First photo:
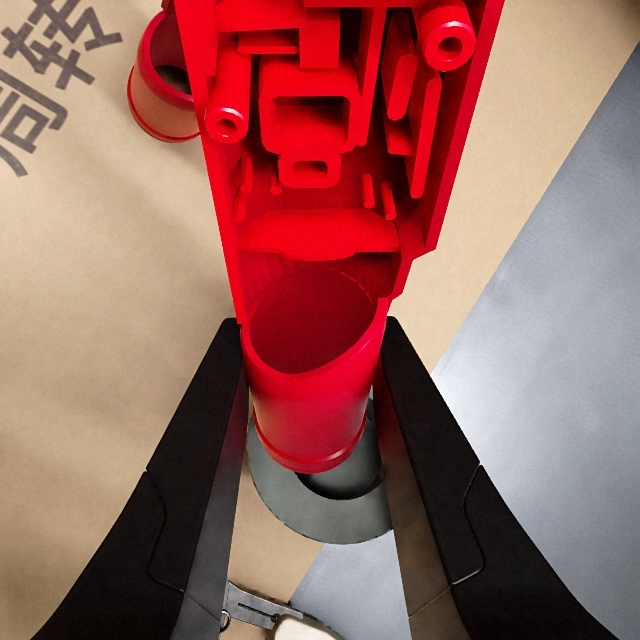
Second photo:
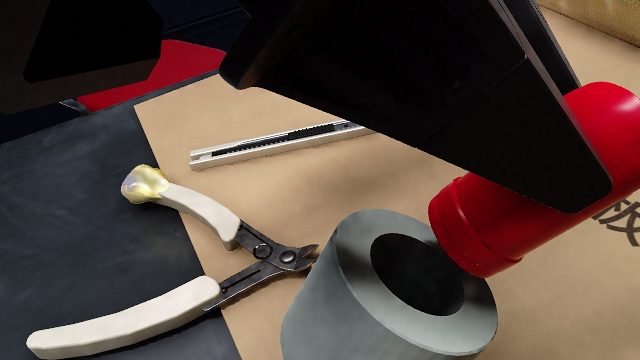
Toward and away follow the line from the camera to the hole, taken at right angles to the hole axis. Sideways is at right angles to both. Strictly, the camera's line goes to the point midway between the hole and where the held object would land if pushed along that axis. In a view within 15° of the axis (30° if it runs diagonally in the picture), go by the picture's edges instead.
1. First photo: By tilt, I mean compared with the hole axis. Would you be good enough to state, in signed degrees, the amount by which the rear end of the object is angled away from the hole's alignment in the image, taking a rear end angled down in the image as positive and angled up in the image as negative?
-15°
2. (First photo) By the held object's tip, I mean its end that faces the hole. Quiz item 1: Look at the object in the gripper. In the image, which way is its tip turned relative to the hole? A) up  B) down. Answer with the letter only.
B
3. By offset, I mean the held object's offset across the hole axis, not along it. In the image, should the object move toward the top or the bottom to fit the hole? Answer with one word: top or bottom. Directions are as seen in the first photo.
bottom
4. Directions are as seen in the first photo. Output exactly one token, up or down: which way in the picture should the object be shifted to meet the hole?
down
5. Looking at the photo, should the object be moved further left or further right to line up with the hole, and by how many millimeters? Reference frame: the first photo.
Further right, 8.4 mm
